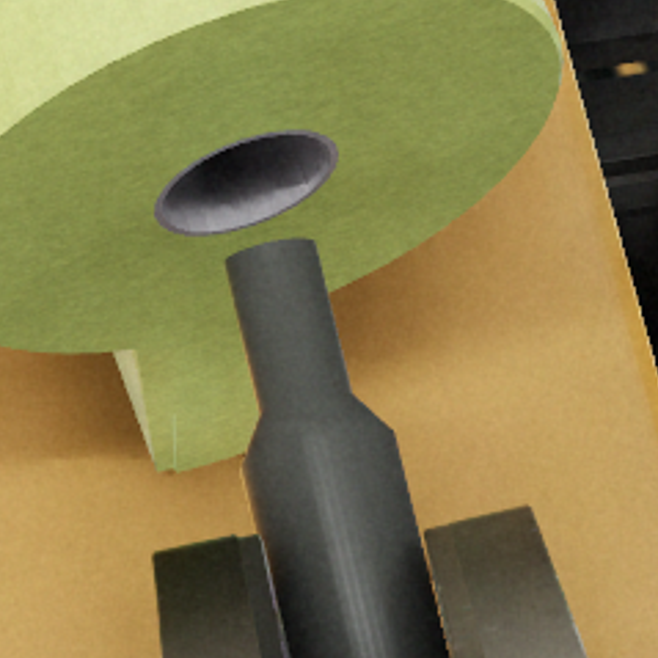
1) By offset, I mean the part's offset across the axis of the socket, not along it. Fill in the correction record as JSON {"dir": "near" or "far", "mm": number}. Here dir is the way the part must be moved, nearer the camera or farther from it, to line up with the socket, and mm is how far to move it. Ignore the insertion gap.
{"dir": "far", "mm": 0.6}
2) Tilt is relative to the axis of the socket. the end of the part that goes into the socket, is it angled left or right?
right
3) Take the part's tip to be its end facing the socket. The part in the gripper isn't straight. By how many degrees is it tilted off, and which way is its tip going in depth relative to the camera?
11°, tip toward the camera
